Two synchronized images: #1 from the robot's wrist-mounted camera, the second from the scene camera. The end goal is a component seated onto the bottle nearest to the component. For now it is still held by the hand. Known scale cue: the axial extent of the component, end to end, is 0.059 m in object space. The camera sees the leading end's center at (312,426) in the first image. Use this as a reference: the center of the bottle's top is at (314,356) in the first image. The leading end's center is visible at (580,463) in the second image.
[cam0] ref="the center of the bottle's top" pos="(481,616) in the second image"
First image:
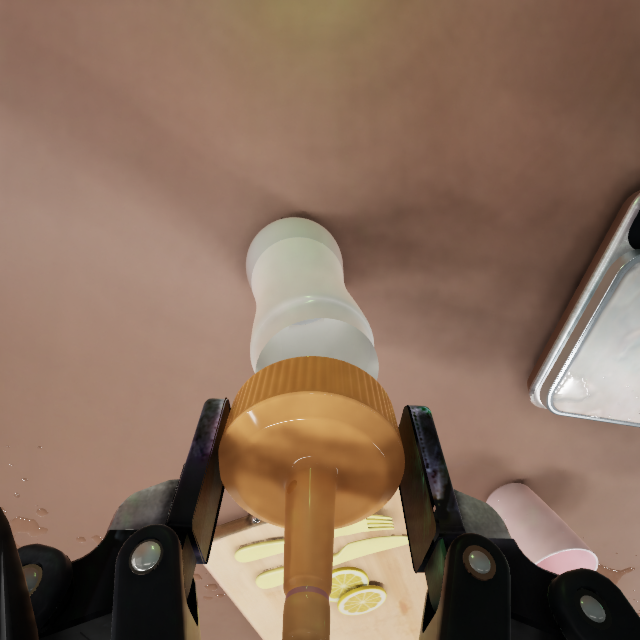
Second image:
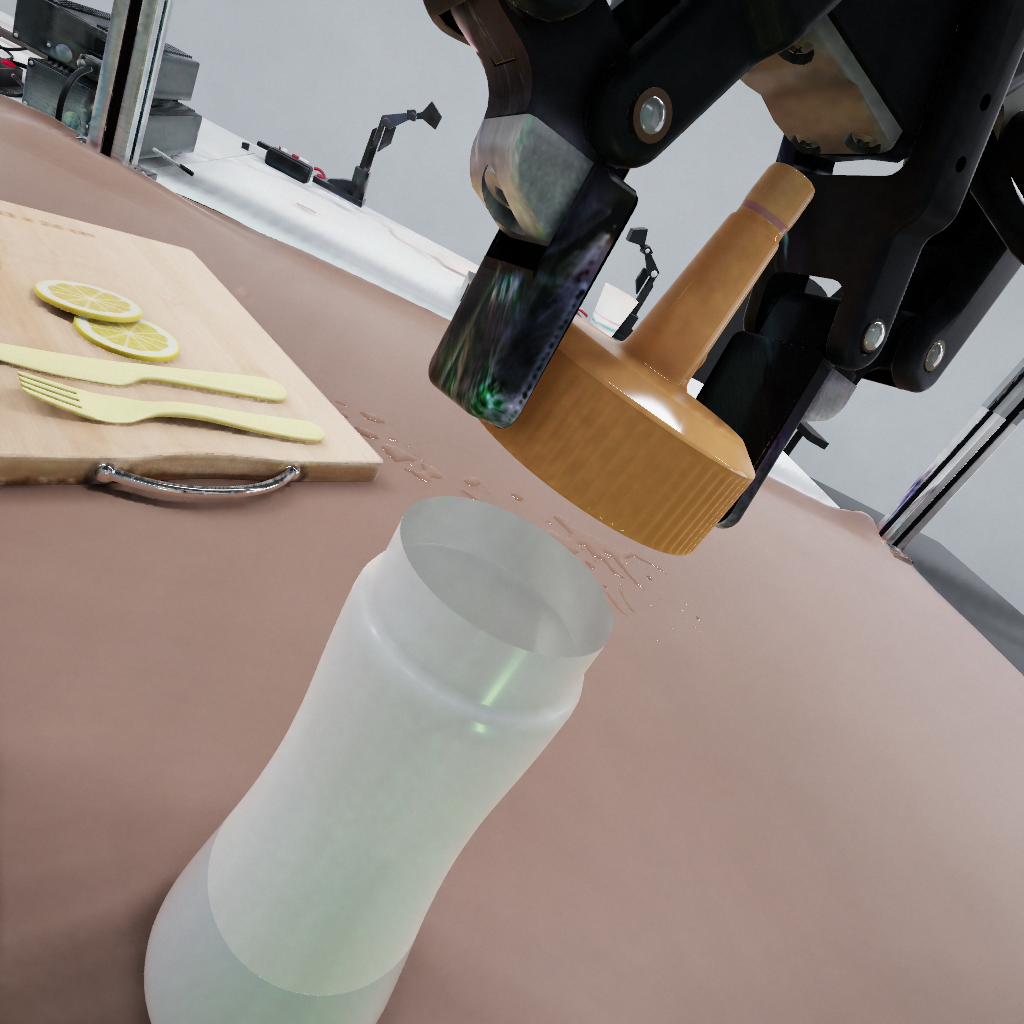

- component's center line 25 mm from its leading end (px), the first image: (310,490)
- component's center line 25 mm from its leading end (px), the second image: (662,353)
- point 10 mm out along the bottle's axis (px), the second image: (503,581)
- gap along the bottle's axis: 37.7 mm
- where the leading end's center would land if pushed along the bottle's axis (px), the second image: (492,605)
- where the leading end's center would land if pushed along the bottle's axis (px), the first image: (302,365)
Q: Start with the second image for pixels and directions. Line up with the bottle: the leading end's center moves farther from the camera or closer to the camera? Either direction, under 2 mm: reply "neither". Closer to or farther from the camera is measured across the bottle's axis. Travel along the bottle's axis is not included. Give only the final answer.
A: closer
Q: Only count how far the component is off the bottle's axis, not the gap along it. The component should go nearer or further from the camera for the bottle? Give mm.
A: Nearer, 6.1 mm.
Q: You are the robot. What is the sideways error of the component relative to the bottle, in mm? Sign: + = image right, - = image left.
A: +0.8 mm
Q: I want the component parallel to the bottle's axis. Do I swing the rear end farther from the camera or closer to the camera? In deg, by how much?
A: 5° closer
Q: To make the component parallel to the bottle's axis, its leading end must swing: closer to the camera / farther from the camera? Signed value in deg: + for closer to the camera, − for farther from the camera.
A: -5
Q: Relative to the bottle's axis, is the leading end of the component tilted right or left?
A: left
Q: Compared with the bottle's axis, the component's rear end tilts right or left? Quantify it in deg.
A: 5° right
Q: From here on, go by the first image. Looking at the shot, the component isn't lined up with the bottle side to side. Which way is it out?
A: Left
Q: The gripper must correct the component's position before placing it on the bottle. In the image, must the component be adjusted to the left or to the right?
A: To the right
